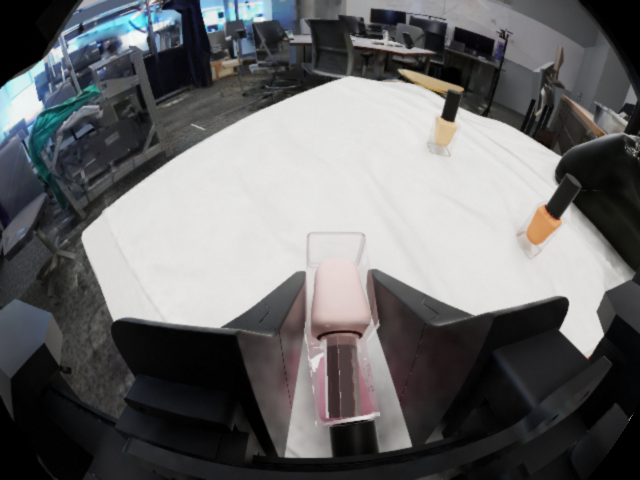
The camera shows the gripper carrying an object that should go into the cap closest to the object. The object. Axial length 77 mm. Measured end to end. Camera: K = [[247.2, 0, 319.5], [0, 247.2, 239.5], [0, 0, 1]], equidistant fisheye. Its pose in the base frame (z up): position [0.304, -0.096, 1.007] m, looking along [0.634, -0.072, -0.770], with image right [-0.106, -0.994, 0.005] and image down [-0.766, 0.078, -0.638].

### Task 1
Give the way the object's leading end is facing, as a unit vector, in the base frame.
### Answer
[-1.00, 0.09, -0.01]
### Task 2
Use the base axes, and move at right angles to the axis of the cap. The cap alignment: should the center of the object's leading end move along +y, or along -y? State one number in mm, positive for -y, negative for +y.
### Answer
2.5
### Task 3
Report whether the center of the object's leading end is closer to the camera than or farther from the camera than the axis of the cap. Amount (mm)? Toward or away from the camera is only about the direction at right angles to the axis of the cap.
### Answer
Can't tell exactly from this view: somewhere between 9.0 mm closer and 15.0 mm farther. I'd look again from closer, or from another side.
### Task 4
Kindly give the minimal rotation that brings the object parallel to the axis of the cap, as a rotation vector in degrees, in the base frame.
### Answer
[0, 0, 5]
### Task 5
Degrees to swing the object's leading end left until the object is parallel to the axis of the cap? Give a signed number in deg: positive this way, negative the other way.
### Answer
-5.2
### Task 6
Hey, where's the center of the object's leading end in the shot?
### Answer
[343, 417]
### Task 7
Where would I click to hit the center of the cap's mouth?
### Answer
[351, 422]
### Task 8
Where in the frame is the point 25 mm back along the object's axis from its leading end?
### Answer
[340, 354]
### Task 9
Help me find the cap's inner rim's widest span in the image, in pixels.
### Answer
40
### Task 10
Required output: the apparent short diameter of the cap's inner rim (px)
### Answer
2
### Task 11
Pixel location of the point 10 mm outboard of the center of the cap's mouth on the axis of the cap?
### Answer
[347, 397]
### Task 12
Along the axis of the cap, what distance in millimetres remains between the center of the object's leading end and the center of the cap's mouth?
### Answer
2.5 mm
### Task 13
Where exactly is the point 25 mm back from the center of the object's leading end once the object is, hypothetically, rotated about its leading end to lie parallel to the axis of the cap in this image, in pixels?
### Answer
[335, 354]
